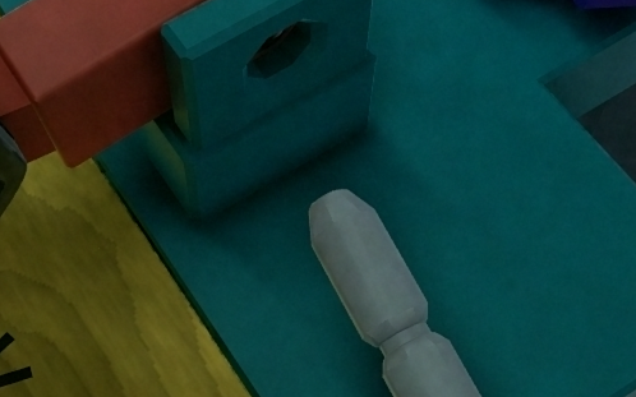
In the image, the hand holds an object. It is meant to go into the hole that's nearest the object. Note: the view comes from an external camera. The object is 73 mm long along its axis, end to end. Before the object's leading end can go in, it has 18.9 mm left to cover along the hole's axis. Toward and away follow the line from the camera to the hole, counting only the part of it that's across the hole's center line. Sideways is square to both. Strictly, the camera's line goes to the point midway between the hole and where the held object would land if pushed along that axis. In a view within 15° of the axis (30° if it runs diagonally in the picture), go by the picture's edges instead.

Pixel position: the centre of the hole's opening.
[285, 57]
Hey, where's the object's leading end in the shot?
[326, 199]
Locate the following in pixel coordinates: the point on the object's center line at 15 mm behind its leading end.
[388, 309]
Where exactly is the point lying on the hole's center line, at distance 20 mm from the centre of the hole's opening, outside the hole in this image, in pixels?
[376, 174]
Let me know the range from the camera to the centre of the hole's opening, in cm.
14.4 cm
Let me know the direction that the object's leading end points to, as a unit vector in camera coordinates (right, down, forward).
[-0.43, -0.85, 0.31]
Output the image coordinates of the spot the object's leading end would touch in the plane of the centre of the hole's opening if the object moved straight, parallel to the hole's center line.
[244, 87]
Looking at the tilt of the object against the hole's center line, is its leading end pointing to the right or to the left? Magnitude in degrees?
7° right
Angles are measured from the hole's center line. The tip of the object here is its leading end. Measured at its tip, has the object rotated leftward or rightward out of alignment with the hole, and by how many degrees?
Rightward, 7°
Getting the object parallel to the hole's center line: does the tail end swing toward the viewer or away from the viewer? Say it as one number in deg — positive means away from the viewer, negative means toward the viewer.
-6
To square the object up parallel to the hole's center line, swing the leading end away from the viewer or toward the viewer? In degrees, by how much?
6° away
